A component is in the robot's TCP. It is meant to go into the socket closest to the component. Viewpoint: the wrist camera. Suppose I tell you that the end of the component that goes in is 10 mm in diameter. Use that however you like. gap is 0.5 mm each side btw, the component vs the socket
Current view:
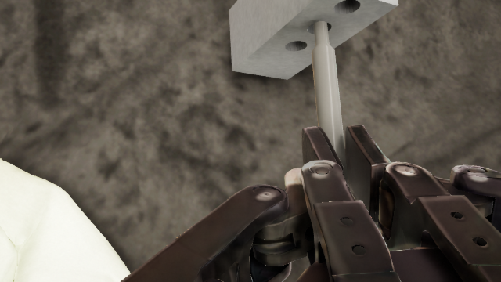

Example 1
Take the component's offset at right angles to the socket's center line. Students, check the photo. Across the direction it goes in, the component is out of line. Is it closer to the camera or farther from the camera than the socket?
Closer
